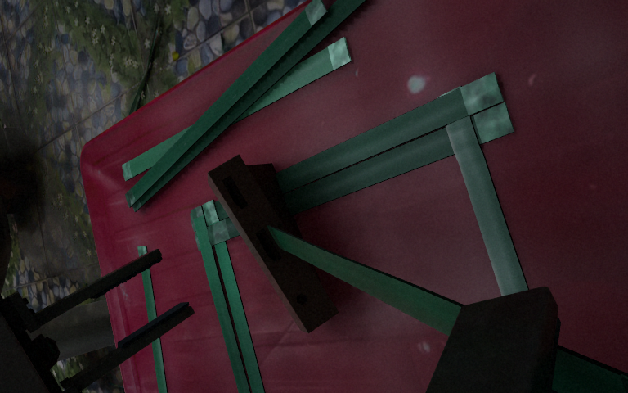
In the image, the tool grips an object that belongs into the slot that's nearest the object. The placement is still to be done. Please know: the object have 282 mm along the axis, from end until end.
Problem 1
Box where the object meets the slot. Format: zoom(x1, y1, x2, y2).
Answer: zoom(230, 190, 330, 290)
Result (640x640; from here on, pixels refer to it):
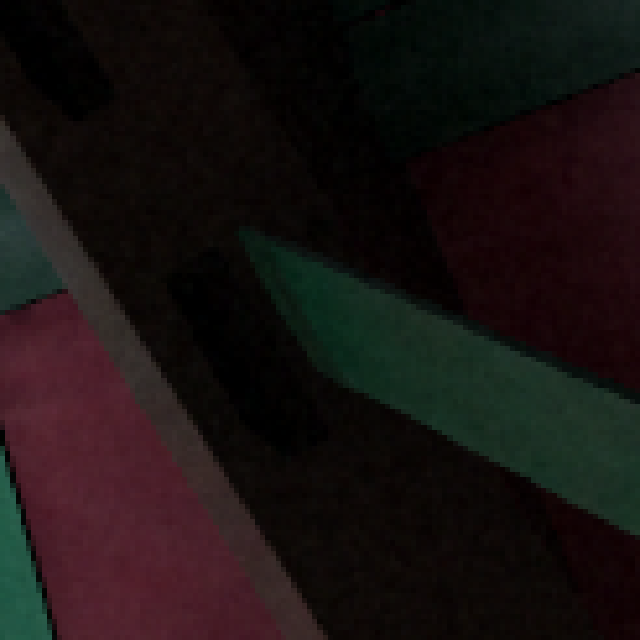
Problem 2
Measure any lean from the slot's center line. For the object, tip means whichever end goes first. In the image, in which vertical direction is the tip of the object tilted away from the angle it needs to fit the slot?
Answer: Up
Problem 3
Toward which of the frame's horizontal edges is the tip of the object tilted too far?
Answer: Toward the top edge
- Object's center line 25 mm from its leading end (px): [347, 332]
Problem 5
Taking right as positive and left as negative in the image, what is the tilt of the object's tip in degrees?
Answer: -8°
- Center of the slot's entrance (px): [244, 357]
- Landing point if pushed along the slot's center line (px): [278, 303]
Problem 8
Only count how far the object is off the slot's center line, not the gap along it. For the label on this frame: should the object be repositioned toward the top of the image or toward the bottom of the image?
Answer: Bottom
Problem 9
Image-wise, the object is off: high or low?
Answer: High
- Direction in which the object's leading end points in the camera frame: [-0.29, -0.05, 0.96]
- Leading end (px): [280, 301]
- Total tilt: 14°
